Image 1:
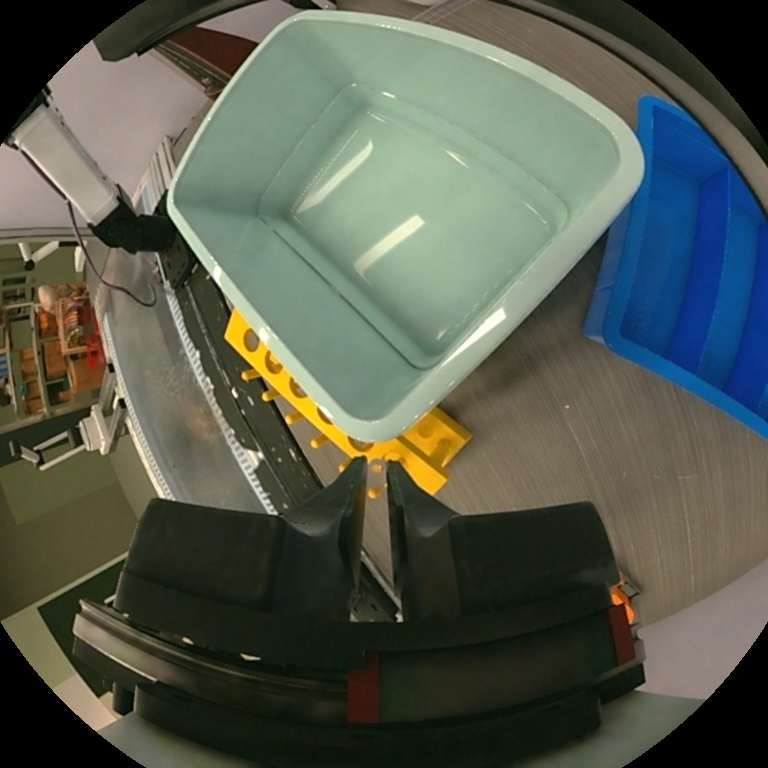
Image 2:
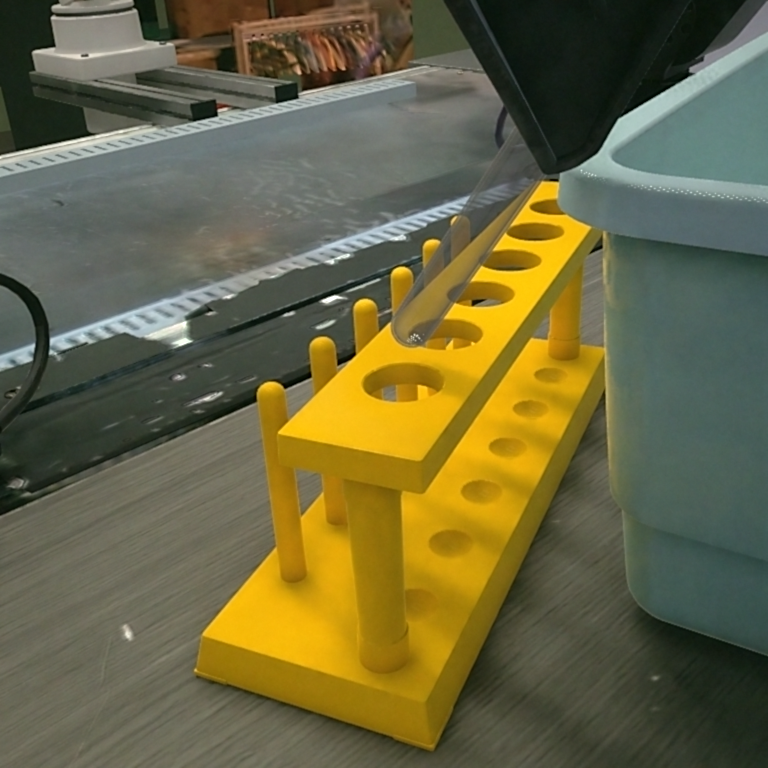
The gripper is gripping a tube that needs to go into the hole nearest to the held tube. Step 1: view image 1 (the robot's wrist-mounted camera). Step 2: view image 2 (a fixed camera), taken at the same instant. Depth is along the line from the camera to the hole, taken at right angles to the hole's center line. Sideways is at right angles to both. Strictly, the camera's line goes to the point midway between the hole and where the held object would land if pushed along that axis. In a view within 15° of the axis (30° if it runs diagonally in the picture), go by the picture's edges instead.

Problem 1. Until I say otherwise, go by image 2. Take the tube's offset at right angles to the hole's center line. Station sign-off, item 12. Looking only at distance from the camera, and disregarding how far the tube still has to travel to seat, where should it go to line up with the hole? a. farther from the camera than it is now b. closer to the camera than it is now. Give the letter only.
b

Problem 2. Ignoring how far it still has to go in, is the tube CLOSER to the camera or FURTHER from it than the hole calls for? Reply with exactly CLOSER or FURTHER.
FURTHER

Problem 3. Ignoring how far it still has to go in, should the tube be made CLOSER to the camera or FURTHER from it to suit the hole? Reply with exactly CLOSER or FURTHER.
CLOSER

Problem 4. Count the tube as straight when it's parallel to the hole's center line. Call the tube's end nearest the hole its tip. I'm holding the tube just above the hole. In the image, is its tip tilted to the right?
No

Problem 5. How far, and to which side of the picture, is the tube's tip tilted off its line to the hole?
28° to the left

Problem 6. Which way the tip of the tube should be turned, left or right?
It should be turned to the right.

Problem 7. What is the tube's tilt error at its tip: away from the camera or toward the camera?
The tip is off by 21° away from the camera.

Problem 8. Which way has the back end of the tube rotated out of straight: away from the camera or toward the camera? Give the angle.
Toward the camera, 21°

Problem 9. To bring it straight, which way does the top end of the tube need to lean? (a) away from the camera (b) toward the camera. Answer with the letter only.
a
